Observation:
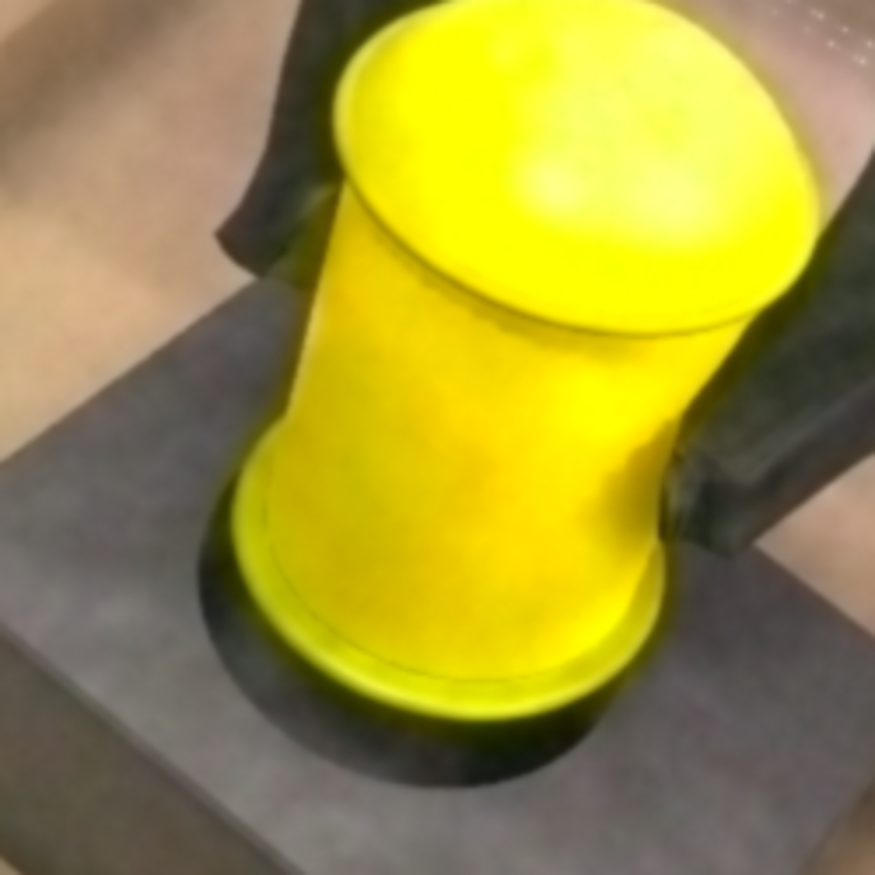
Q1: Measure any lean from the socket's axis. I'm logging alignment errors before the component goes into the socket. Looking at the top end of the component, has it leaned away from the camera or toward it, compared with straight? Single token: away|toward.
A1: away
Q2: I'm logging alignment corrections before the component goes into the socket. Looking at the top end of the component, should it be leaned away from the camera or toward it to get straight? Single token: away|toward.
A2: toward
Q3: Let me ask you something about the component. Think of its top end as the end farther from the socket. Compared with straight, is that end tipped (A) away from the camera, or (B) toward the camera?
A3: A
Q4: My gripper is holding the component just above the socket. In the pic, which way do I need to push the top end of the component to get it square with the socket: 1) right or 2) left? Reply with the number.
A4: 1
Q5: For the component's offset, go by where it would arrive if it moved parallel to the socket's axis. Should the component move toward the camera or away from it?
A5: toward
